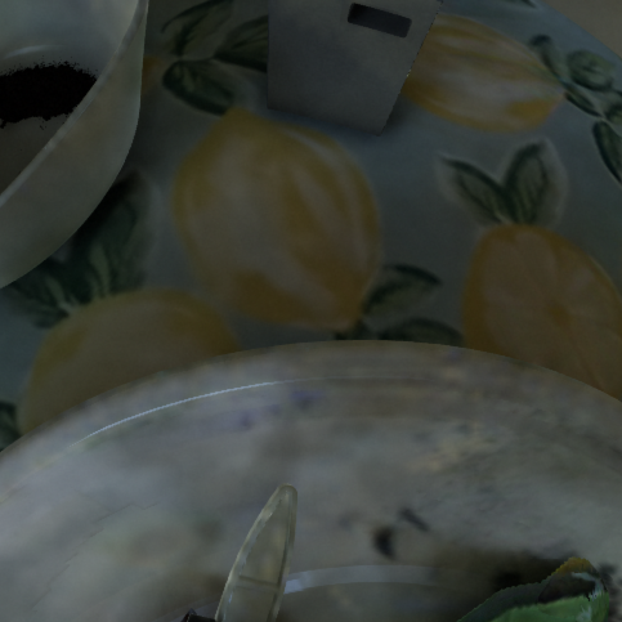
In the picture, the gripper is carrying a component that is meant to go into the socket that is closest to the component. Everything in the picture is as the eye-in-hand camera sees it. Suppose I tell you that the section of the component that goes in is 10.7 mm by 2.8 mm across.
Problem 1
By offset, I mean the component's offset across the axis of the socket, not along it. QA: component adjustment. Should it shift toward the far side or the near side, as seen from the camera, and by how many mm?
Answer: Far side, 1.2 mm

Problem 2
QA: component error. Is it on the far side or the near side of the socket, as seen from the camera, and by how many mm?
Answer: Near side, 1.2 mm

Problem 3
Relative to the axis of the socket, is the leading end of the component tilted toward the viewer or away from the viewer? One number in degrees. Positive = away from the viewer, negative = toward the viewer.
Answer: 1.2

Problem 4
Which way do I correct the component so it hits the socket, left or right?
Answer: left

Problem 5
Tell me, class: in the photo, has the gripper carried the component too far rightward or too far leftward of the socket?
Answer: It has carried it too far rightward.

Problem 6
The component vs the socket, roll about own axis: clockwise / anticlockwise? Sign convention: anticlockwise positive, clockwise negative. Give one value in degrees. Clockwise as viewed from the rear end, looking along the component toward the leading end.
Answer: -10.2

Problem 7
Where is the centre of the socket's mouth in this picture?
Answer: (379, 20)

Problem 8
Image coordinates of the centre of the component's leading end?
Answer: (289, 484)

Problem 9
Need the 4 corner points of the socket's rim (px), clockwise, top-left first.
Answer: (351, 2), (413, 19), (405, 38), (346, 22)

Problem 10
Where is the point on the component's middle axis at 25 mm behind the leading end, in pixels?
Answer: (251, 598)

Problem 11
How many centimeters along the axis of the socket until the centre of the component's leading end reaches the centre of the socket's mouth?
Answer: 12.07 cm

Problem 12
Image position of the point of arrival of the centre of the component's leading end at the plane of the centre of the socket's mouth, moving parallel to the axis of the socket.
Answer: (418, 28)
